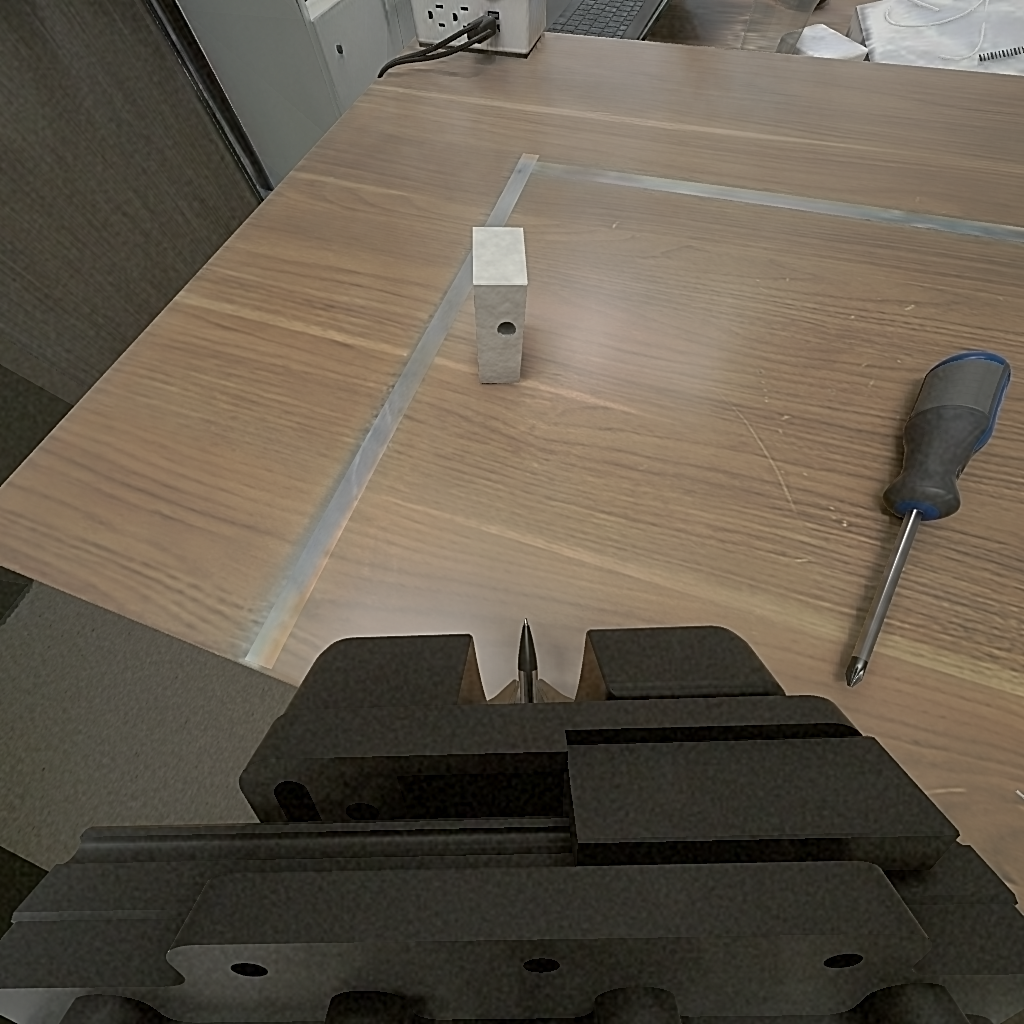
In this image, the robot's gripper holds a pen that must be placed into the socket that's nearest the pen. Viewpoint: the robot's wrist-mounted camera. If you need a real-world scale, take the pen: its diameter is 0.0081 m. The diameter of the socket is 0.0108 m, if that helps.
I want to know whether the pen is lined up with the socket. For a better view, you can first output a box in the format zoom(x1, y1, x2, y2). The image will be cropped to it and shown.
zoom(60, 270, 690, 900)
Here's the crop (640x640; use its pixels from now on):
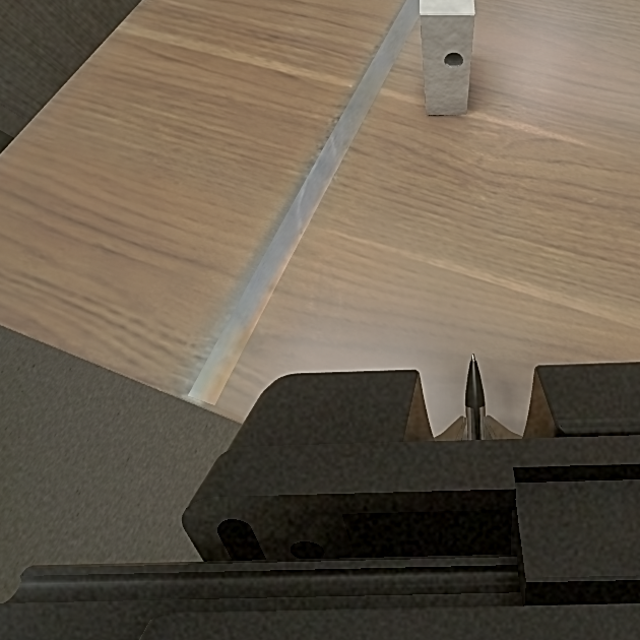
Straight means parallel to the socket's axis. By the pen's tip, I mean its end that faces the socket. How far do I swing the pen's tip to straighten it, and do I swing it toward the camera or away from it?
16°, away from the camera
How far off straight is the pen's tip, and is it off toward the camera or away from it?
16°, toward the camera
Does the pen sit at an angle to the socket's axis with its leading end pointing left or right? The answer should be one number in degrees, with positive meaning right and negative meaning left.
1
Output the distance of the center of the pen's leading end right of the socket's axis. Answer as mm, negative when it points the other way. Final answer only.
2
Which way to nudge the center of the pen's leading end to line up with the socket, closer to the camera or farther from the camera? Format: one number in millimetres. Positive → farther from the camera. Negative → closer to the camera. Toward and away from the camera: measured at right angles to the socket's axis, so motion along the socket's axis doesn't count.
3
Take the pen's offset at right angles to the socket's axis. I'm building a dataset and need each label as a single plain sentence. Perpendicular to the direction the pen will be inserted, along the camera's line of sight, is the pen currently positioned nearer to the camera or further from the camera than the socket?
It is positioned nearer to the camera.
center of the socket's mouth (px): [453, 60]
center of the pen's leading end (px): [473, 353]
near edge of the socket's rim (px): [453, 52]
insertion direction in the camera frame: [-0.04, -0.93, 0.37]
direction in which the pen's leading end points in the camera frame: [-0.04, -0.99, 0.10]
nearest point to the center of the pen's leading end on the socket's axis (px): [468, 354]
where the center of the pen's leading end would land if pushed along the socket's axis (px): [456, 56]
